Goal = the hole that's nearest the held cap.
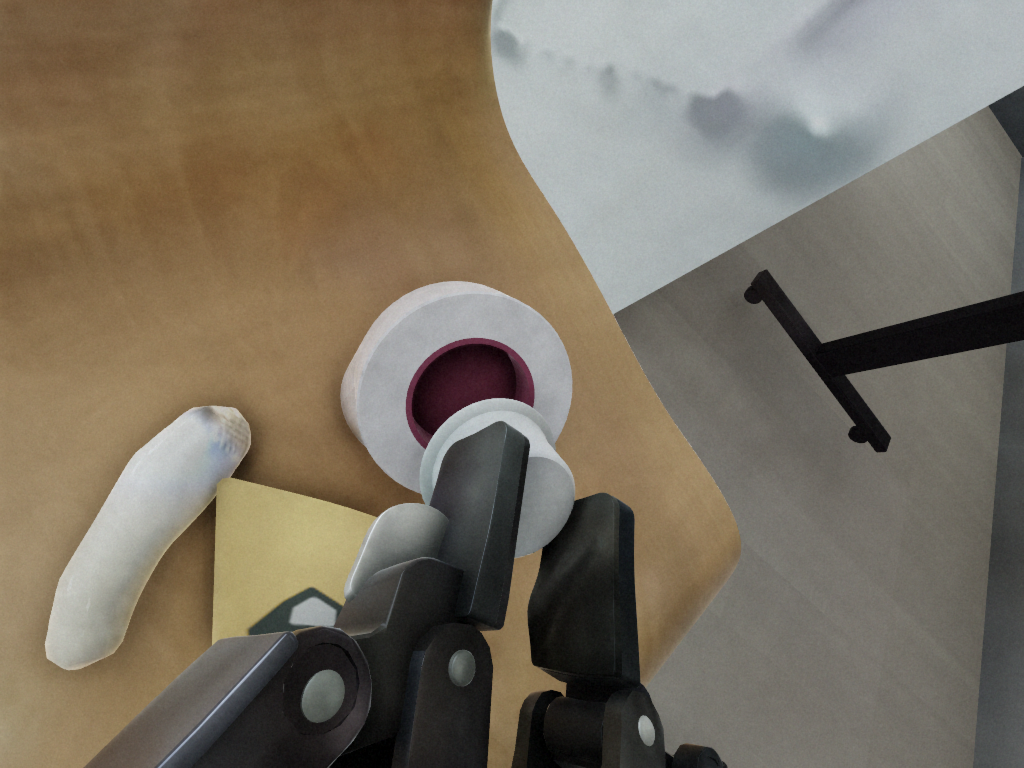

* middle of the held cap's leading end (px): [490, 467]
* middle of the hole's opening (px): [473, 402]
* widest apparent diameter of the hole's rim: 122 px
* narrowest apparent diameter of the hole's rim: 109 px
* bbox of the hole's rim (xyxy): [412, 343, 529, 457]
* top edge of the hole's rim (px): [471, 343]
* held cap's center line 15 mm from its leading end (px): [513, 493]
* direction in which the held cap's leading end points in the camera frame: [-0.40, -0.26, 0.88]
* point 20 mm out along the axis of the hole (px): [490, 427]
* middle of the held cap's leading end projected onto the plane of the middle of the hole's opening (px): [462, 419]
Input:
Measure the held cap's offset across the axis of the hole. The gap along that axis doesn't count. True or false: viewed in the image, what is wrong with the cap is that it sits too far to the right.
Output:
False
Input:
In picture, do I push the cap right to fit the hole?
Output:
Yes
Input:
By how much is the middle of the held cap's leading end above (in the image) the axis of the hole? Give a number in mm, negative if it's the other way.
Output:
-5.5
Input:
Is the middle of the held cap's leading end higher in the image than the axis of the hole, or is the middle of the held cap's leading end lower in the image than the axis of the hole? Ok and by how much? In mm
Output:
lower, 5.5 mm
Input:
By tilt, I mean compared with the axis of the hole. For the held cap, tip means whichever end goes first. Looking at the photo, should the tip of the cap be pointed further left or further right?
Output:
It should be pointed further right.
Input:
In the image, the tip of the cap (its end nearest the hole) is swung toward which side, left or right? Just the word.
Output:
left
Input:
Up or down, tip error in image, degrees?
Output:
Down 3°
